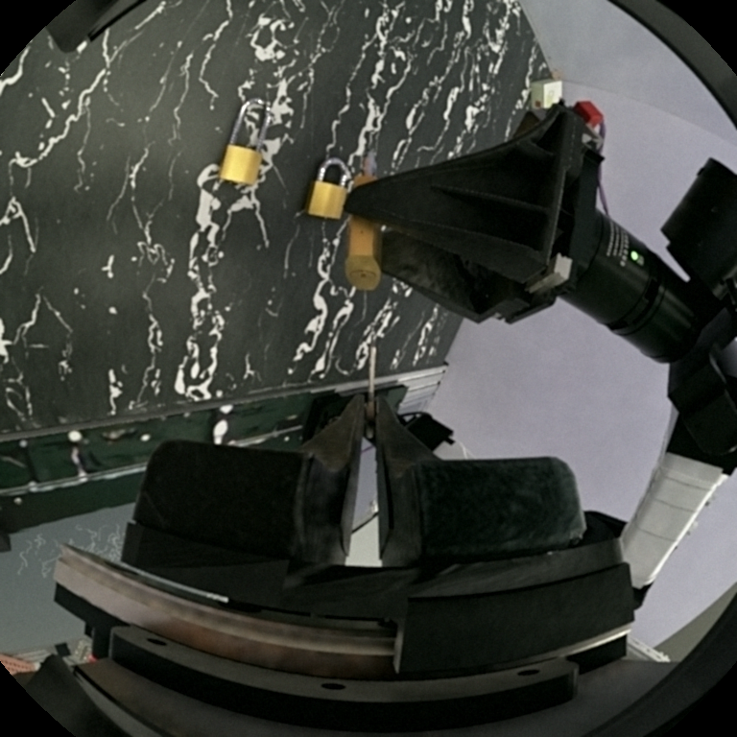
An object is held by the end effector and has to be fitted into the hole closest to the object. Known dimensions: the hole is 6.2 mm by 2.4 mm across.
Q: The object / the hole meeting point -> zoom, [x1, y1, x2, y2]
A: [290, 250, 460, 420]
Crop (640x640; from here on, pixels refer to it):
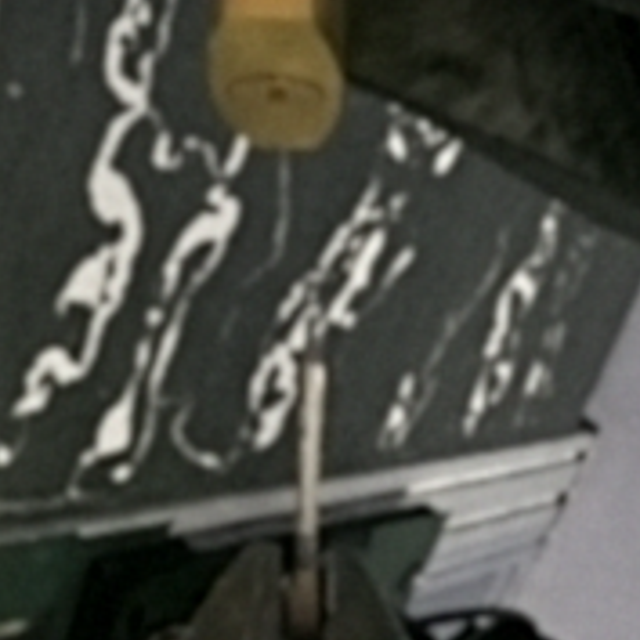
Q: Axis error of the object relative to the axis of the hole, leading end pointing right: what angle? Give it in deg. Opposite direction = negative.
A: 0
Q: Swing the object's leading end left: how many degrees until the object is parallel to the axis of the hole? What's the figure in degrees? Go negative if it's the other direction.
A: 0
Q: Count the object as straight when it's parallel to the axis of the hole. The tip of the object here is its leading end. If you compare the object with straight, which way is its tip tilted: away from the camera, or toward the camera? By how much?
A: Toward the camera, 7 degrees
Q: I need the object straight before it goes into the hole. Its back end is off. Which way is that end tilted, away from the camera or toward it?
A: Away from the camera.
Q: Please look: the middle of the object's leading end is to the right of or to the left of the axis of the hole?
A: right
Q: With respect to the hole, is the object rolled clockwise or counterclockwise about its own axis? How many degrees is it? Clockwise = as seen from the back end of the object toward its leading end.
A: Unclear from this view: probably between 11° clockwise and 26° counterclockwise. I'd look again from closer, or from another side.
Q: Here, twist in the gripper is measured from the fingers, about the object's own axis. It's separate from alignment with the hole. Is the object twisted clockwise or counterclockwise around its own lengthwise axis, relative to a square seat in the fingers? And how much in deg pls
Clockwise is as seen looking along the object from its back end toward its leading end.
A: Can't tell exactly from this view: probably between 16° clockwise and 22° counterclockwise. I'd look again from closer, or from another side.
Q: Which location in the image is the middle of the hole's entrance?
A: (276, 94)
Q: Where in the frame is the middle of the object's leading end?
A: (313, 350)
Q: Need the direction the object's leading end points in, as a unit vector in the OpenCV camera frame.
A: [0.04, -1.00, -0.08]
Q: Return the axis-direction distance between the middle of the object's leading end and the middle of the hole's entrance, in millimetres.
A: 31.4
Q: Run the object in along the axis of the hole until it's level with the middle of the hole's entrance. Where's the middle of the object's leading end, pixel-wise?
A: (325, 91)
